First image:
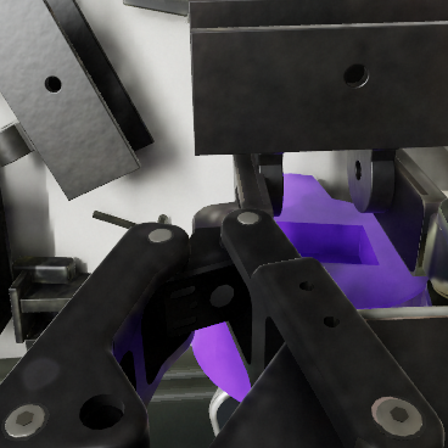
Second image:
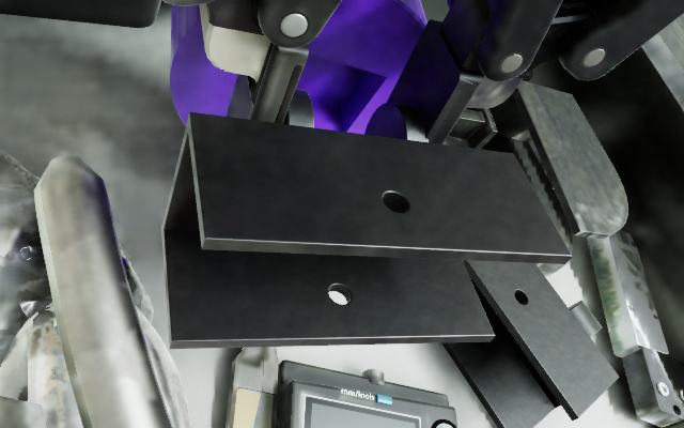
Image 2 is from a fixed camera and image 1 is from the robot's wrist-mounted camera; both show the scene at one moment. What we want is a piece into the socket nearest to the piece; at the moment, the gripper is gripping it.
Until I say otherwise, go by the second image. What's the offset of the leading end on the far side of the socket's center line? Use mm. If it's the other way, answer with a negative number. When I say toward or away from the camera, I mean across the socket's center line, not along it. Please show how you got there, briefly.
The second image: leading end at (329,113), socket at (306,91)
The first image: leading end at (315,208), socket at (310,241)
Let g be the gap along the axis, d the offset away from the second image's camera, and s the offset to the right in the second image
s ≈ 5.1 mm
In the second image it looks 6.1 mm out along the axis: 0.72 g + 0.7 d - 0.01 s = 6.1
In the first image it looks 0.5 mm across the axis (right is positive): -0.65 d - 0.76 s = 0.5
Solving: g = 15.1 mm, d = -6.7 mm
Answer: -6.7

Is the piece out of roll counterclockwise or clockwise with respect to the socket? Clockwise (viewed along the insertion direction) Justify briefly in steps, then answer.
Across its leading end, its midline runs from (262,103) to (391,121)
Matched to the socket, that would run from (264,97) to (387,127)
So it's rolled about 6° counterclockwise
Answer: Counterclockwise

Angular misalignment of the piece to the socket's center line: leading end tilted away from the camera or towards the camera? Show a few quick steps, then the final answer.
Leading end at (329,113)
50 mm back along its center line: (379,270)
If it were straight, that would be at (357,286)
The difference has a component of 10.5 px towards the camera
At about 2.16 px/mm, that's 10.5 / 2.16 = 4.9 mm
Its rear end leans asin(4.9 / 50) = 6° that way, so its leading end points away from the camera
Answer: Away

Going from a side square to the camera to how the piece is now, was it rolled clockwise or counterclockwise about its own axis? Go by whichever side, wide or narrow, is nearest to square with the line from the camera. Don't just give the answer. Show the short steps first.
Across its leading end, its midline runs from (262,103) to (391,121)
Square to the camera, that would run from (263,134) to (396,91)
So it's rolled about 33° clockwise
Answer: Clockwise

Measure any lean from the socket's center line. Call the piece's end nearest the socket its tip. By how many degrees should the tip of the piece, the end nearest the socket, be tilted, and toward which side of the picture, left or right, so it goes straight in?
6° to the right

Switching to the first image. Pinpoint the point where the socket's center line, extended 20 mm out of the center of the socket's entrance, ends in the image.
(315,182)

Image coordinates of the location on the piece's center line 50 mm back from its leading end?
(328,40)

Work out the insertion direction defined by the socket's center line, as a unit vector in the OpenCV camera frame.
[-0.02, 0.95, 0.32]

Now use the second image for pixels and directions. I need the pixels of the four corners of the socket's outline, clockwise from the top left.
(261,38), (387,77), (344,135), (226,105)

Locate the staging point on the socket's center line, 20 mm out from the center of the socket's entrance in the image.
(314,146)

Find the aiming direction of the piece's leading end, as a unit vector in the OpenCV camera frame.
[-0.22, -0.75, 0.62]

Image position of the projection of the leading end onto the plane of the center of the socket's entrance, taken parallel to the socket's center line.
(322,71)

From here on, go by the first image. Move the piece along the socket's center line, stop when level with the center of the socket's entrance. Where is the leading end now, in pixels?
(310,254)

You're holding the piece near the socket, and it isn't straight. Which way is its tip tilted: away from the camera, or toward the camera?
away

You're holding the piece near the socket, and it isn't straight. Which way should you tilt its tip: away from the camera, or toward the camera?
toward
